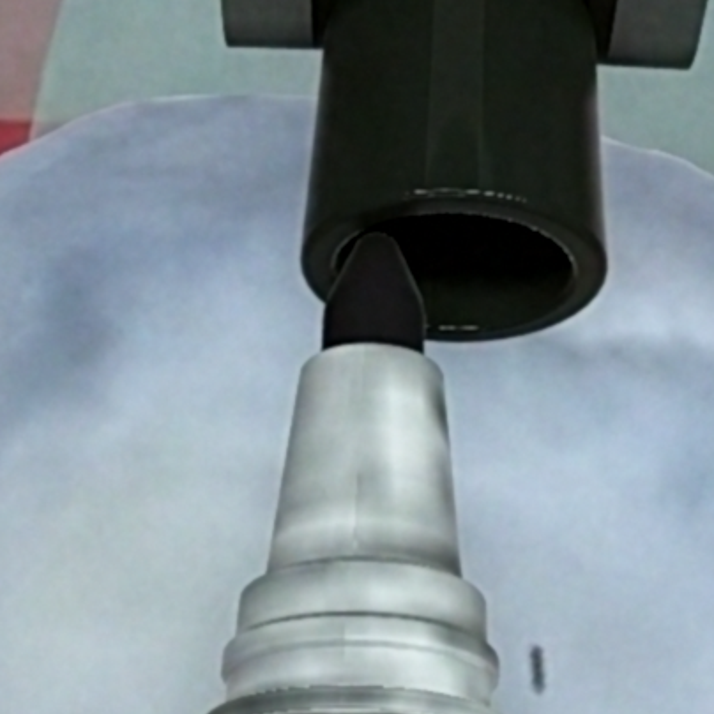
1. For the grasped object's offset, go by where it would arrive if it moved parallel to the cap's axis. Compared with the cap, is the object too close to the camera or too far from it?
Too close
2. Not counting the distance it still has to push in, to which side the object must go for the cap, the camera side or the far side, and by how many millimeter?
To the far side, 3.9 mm.
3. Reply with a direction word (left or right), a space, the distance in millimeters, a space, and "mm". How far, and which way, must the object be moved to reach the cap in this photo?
right 4.1 mm
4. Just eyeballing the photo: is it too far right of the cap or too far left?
It's too far left.
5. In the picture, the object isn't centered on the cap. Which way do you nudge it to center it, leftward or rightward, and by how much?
Rightward, 4.1 mm
